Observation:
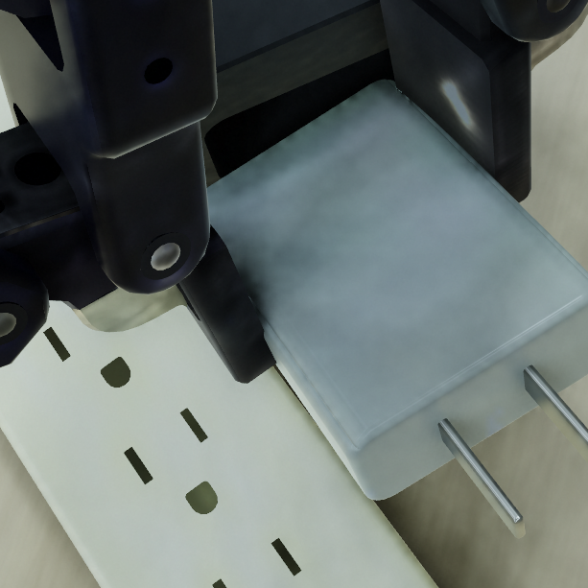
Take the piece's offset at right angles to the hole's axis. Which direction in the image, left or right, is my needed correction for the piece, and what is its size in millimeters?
Right, 8.5 mm
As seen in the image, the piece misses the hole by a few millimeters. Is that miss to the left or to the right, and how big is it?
To the left, 8.5 mm
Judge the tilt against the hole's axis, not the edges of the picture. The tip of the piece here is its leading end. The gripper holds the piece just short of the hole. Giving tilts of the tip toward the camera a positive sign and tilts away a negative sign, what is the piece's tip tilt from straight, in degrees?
-16.9°
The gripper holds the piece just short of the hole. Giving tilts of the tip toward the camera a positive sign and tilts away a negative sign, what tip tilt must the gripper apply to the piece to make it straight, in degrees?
+16.9°
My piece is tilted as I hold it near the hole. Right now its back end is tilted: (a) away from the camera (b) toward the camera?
b
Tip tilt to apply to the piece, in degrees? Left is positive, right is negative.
-11.9°
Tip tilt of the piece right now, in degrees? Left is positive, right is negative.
+11.9°
